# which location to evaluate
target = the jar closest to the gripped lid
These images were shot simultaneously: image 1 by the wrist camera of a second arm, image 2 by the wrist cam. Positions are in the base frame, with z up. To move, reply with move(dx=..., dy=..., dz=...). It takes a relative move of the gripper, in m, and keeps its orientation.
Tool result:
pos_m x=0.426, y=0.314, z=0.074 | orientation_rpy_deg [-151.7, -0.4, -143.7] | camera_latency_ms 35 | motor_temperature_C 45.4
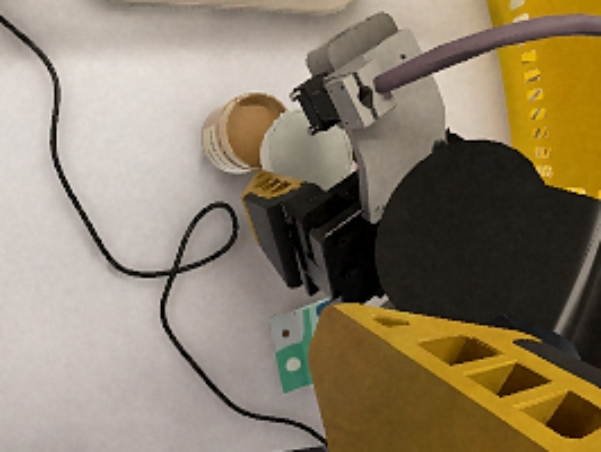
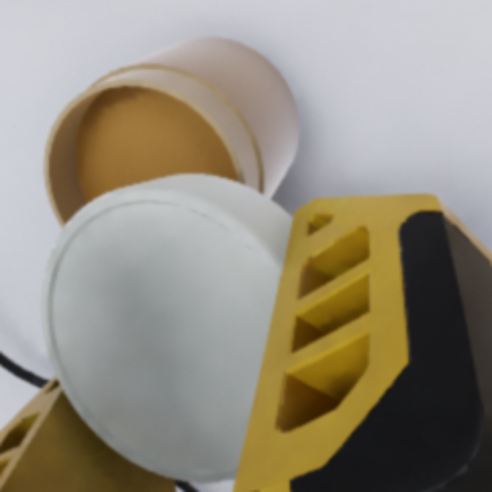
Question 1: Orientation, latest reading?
[-151.7, -0.4, -143.7]
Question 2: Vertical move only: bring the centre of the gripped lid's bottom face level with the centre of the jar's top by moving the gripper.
move(dx=0.000, dy=0.000, dz=-0.023)
